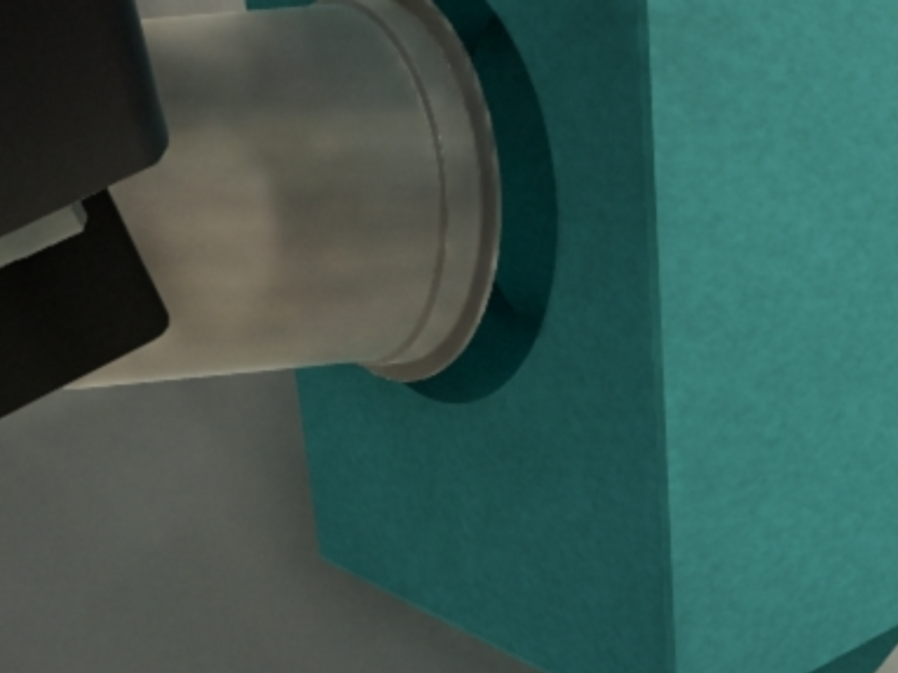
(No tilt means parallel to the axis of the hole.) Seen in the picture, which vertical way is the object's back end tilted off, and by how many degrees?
Up, 2°
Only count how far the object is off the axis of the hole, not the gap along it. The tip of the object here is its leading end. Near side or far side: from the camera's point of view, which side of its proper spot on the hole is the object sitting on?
Far side
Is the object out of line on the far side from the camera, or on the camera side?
On the far side from the camera, 6.6 mm.
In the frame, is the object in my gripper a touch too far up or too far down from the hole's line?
up
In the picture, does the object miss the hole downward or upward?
It misses upward in the picture.
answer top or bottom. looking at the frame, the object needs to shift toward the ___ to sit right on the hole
bottom
